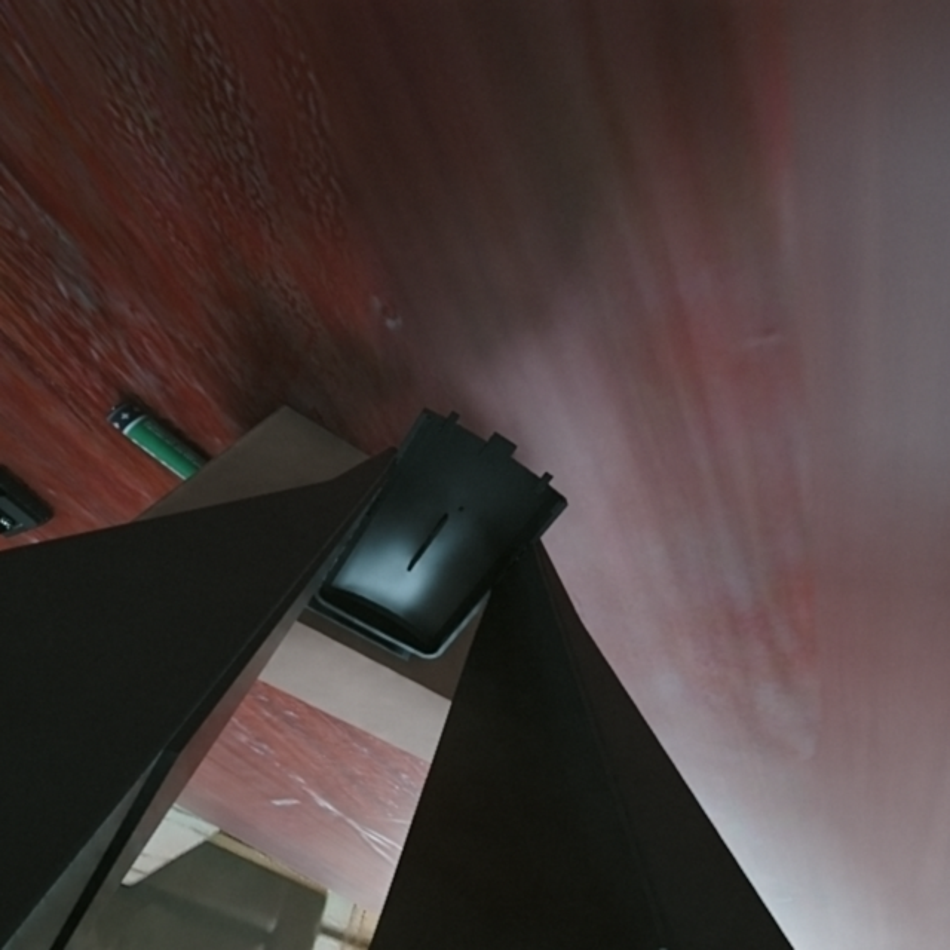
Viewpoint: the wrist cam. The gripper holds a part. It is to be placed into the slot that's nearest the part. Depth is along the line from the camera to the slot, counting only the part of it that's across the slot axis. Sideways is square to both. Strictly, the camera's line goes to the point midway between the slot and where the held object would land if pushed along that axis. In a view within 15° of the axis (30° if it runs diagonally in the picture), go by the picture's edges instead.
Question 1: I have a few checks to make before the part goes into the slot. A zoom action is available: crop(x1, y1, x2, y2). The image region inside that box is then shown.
crop(220, 320, 630, 730)
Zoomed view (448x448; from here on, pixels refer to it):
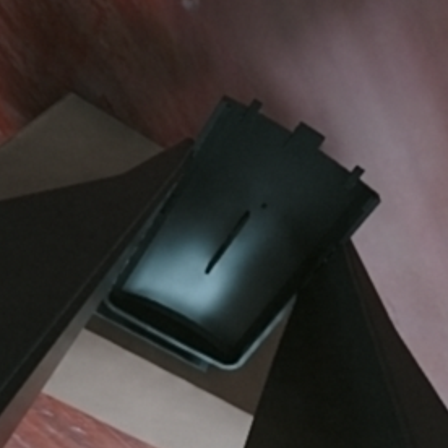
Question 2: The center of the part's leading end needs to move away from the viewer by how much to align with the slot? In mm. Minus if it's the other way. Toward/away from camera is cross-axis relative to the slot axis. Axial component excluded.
1
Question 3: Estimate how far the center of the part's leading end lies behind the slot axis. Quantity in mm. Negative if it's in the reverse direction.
-1
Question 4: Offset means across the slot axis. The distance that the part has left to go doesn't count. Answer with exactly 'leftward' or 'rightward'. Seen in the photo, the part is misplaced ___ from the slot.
rightward
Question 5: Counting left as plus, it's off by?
-9 mm
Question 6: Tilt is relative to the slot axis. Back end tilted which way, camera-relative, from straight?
Away from the camera.
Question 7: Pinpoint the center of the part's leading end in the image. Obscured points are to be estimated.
(170, 329)
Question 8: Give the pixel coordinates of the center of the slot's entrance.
(137, 310)
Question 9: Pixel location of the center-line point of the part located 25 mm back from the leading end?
(223, 256)
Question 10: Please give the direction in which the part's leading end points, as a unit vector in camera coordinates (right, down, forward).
[-0.55, 0.76, 0.35]
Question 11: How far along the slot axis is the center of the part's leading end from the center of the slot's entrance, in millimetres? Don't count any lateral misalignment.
3 mm
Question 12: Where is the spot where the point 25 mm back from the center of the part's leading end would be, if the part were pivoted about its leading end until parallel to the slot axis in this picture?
(216, 275)
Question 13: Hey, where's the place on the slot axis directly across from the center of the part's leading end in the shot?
(141, 304)
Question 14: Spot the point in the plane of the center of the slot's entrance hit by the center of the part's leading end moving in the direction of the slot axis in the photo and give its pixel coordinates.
(165, 335)
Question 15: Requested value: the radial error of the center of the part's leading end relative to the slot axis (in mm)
9
